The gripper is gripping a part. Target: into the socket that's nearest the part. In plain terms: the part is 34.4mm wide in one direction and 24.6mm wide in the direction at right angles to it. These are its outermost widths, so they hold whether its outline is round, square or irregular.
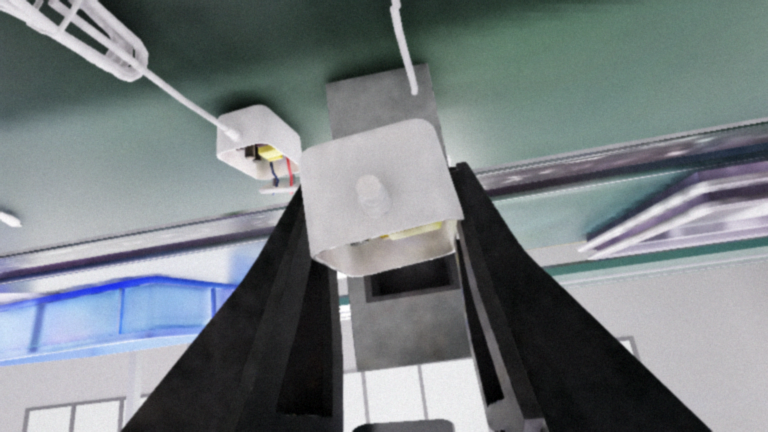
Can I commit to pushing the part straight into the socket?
No. Roll the part 4.8° clockwise, as seen from its tail end. Shift the part 0.9 mm right and 2.2 mm down in the image. Then slide it straight in.
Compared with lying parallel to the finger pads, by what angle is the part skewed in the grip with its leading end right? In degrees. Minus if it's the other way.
-0.3
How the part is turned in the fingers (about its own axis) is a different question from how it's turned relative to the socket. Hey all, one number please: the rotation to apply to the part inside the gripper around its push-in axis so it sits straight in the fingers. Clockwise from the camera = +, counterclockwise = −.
7.6°
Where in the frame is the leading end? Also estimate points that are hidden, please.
[395, 231]
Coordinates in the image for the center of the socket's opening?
[408, 261]
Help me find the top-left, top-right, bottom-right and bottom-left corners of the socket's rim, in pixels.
[365, 239], [442, 226], [453, 284], [372, 297]
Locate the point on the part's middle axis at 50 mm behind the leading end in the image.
[369, 177]
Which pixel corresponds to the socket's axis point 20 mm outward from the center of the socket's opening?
[404, 253]
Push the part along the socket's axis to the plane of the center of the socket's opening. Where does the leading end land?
[406, 256]
